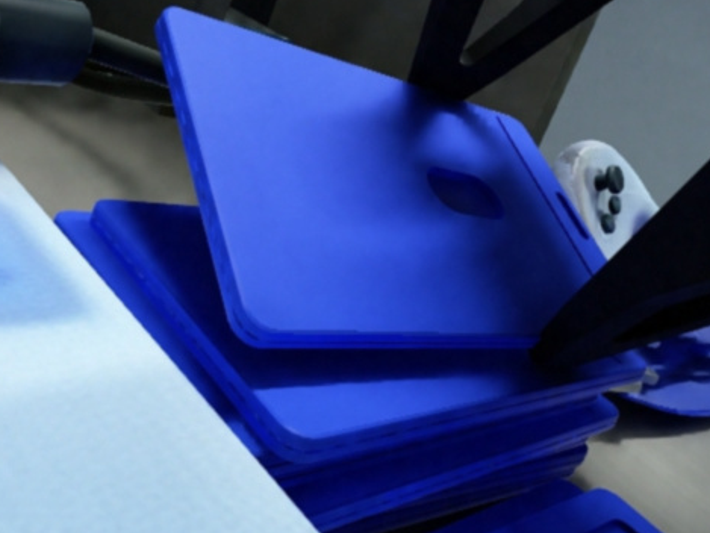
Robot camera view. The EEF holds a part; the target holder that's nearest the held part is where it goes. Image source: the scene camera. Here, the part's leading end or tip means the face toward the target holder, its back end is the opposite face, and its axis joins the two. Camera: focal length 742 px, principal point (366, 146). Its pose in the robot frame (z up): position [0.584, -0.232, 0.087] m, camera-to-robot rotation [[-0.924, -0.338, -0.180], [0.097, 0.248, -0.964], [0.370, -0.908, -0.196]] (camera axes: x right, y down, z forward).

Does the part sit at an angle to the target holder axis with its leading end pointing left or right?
left

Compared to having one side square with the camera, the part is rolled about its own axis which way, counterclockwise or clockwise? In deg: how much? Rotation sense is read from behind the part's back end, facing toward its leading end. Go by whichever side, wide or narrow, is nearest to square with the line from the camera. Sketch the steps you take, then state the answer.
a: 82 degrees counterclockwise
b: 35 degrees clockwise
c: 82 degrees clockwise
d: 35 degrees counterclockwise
Across its leading end, its midline runs from (366, 84) to (492, 349)
Square to the camera, that would run from (307, 83) to (540, 321)
So it's rolled about 35° clockwise
So: b

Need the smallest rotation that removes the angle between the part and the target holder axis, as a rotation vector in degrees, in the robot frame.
[22, 14, 0]

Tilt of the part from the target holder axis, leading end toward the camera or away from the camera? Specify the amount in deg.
18 degrees away

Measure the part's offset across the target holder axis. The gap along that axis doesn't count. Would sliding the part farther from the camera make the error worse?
Yes

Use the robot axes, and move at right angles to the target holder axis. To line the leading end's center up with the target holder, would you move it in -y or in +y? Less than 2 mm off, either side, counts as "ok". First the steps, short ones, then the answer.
Move right ≈ 3.7 mm, along [-0.96, 0.29, 0.00]
Move away from the camera ≈ -3.3 mm, along [-0.29, -0.96, 0.00]
y: 3.7 × 0.29 + -3.3 × -0.96 = 4.2 mm
So: +y

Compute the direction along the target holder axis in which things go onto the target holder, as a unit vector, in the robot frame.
[0.00, 0.00, -1.00]

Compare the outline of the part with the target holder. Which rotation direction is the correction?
Counterclockwise

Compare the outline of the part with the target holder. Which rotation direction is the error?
Clockwise
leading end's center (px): (421, 199)
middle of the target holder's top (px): (401, 289)
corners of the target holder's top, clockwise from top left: (84, 195), (445, 223), (657, 365), (297, 446)
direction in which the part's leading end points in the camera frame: [-0.59, 0.64, 0.49]
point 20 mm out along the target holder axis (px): (439, 204)
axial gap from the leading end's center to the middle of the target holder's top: 18.5 mm
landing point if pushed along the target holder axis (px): (388, 277)
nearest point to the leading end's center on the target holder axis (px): (436, 210)
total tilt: 26 degrees
